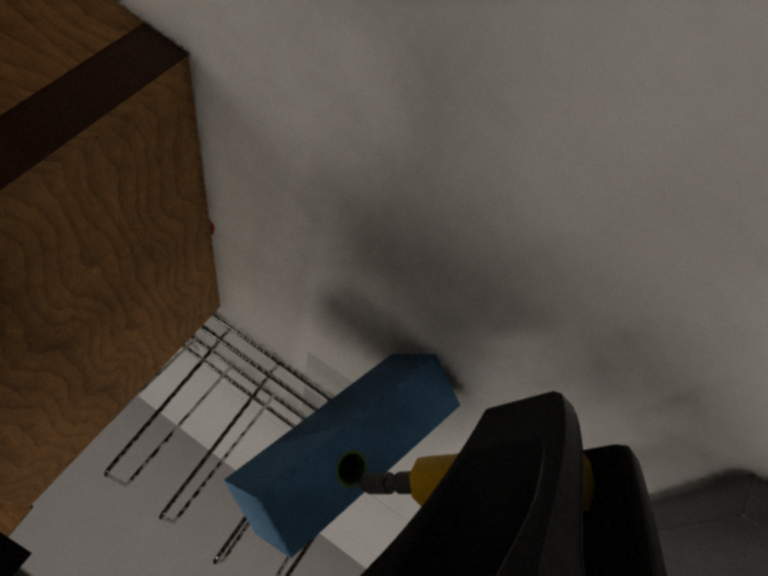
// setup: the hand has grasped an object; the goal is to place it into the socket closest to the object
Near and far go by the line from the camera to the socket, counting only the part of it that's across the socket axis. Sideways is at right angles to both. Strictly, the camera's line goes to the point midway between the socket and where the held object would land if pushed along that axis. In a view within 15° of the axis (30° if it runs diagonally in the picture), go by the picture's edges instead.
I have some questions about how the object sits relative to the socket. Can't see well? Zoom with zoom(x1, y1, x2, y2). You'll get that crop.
zoom(280, 406, 450, 576)
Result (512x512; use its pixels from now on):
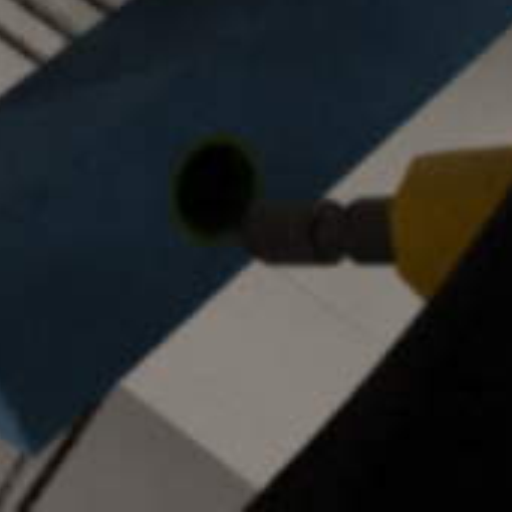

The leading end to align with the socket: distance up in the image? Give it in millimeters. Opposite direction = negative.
3.4

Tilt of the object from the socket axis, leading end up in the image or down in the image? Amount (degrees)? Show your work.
Leading end at (243, 234)
30 mm back along its center line: (449, 229)
If it were straight, that would be at (428, 300)
The difference has a component of 74.1 px up in the image
At about 12.19 px/mm, that's 74.1 / 12.19 = 6.1 mm
Its rear end leans asin(6.1 / 30) = 12° that way, so its leading end points down in the image
Answer: Down, 12°

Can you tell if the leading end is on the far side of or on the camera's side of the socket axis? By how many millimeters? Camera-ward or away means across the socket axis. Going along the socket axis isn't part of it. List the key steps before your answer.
Leading end at (243, 234), socket at (216, 189)
Gap along the axis ≈ 15.9 mm
Pushed straight in, it lands at (165, 207)
Its miss has a component of 43.2 px towards the camera
Scale that way ≈ 7.78 px/mm
Offset = 43.2 / 7.78 = 5.6 mm
Answer: Camera's side, 5.6 mm

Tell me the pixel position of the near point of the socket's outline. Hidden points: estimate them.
(179, 176)

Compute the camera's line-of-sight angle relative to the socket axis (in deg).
33°

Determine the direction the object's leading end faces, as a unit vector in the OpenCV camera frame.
[-0.63, 0.27, 0.73]

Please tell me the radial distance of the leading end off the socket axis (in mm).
6.5 mm
